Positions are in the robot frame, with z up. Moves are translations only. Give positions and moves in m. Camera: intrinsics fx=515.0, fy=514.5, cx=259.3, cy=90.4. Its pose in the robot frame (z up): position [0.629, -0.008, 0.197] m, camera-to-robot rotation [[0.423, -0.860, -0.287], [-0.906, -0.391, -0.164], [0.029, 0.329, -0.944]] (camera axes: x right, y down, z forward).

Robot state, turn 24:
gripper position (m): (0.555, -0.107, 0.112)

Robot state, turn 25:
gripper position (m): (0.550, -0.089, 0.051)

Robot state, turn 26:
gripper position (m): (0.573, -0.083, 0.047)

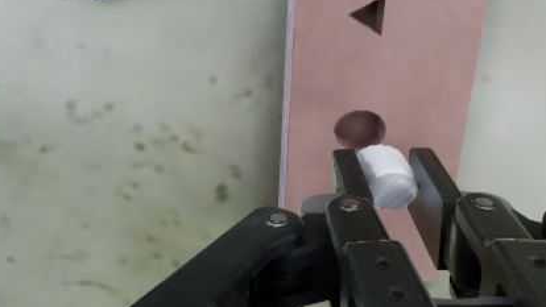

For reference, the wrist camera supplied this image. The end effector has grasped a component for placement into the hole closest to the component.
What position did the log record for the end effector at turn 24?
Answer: (0.555, -0.107, 0.112)
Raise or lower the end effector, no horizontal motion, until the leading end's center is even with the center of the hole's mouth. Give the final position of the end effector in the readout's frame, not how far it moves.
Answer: (0.573, -0.083, 0.015)
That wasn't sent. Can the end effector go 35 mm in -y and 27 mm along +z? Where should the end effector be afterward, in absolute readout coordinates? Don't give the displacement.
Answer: (0.573, -0.118, 0.074)
